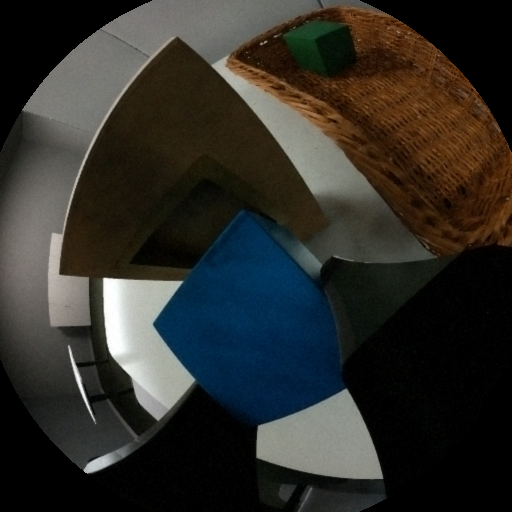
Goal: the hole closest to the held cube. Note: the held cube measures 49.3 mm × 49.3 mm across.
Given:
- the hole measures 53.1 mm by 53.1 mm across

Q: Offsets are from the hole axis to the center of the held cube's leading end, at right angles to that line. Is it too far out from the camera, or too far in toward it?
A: Too far in toward the camera, 7.5 mm.
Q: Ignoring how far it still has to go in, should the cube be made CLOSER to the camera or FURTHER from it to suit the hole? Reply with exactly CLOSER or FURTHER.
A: FURTHER
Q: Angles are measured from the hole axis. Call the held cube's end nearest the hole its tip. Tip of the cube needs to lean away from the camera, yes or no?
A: Yes
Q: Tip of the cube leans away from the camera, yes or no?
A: No
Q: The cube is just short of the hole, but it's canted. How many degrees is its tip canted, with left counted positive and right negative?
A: +19°
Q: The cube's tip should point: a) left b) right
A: b
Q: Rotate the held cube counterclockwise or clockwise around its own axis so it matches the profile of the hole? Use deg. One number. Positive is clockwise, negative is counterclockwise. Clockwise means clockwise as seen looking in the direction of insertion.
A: -3
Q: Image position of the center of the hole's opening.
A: (206,240)
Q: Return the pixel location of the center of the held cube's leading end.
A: (226,268)
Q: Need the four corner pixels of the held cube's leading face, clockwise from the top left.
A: (242,207), (285,226), (221,293), (150,324)
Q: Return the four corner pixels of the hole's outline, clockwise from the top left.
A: (204,176), (278,222), (208,270), (128,263)
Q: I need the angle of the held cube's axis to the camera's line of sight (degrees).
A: 76 degrees
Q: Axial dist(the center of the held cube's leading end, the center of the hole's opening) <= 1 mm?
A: no
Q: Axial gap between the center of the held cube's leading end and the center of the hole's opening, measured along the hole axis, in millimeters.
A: 18.4 mm
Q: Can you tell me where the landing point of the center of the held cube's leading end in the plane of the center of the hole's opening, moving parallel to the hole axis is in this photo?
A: (212,229)
